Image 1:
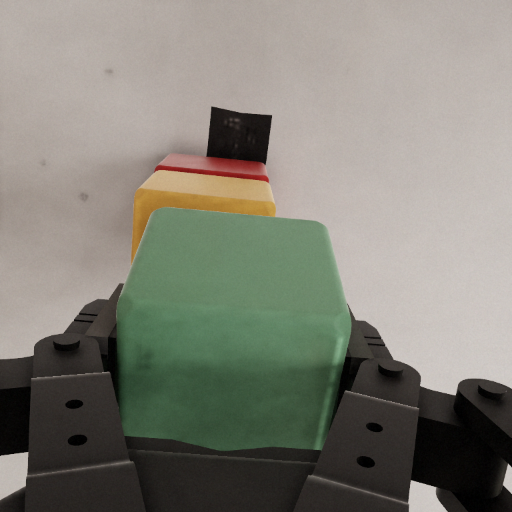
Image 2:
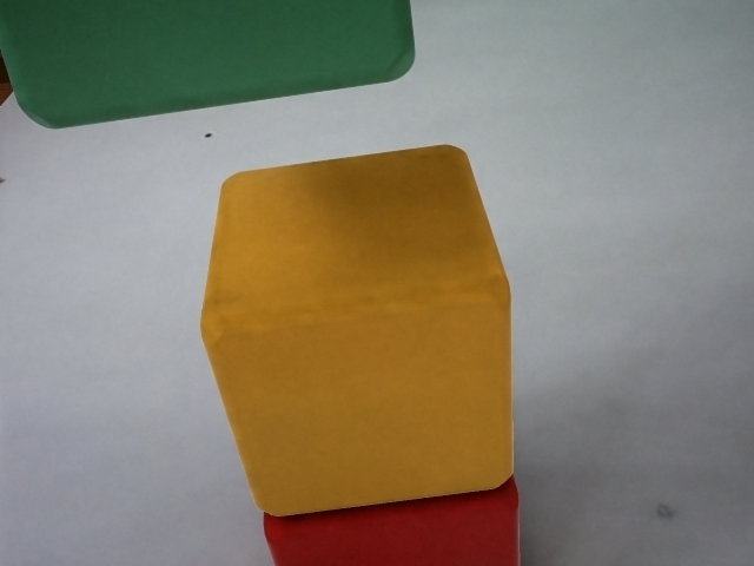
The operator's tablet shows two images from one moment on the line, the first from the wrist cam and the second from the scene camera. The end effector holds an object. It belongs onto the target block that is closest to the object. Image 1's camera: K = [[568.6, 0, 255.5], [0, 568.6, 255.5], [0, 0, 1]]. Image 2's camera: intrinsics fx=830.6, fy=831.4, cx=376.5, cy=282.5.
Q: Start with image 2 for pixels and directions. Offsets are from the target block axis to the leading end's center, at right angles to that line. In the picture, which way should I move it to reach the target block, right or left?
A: right
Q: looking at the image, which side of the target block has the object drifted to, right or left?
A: left
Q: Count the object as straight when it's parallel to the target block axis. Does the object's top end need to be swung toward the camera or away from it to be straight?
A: The top end needs to be swung toward the camera.
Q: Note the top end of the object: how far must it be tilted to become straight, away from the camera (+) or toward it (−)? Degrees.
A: -12°
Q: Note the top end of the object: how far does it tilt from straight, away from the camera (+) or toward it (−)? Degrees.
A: 12°
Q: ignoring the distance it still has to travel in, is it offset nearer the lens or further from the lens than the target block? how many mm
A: nearer the lens, 3.5 mm
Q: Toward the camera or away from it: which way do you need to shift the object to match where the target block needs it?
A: Away
